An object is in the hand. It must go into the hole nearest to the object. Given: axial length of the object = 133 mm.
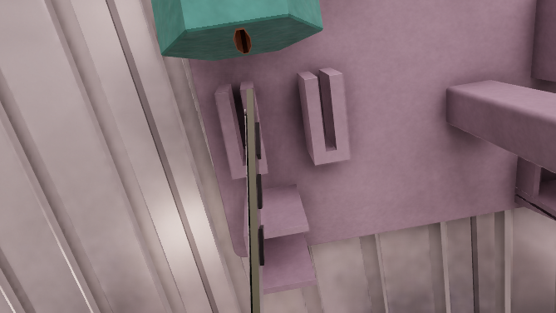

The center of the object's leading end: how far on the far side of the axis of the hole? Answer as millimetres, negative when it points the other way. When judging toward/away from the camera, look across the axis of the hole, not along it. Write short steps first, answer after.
Leading end at (252, 105), hole at (243, 43)
Gap along the axis ≈ 19.6 mm
Pushed straight in, it lands at (241, 38)
Its miss has a component of 5.3 px closer to the camera
Scale that way ≈ 0.77 px/mm
Offset = 5.3 / 0.77 = 6.9 mm
Final answer: -6.9
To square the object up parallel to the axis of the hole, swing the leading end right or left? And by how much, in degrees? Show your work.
Leading end at (252, 105)
50 mm back along its center line: (258, 288)
If it were straight, that would be at (280, 270)
The difference has a component of 23.3 px left
At about 3.55 px/mm, that's 23.3 / 3.55 = 6.6 mm
Its back end leans asin(6.6 / 50) = 8° that way, so its leading end points right
Final answer: left, 8 degrees
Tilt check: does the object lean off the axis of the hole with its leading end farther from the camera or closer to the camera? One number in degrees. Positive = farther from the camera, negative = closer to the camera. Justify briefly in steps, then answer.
If it were straight, the object would be seen about 88° from end-on
It's seen about 75° from end-on
Its back end leans 88 - 75 = 13° closer to the camera, so its leading end points farther from the camera
Final answer: +13
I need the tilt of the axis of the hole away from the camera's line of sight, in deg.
78 degrees
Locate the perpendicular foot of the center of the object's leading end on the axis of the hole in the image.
(253, 106)
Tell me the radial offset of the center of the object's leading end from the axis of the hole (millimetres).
6.9 mm
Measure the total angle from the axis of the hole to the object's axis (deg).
15 degrees
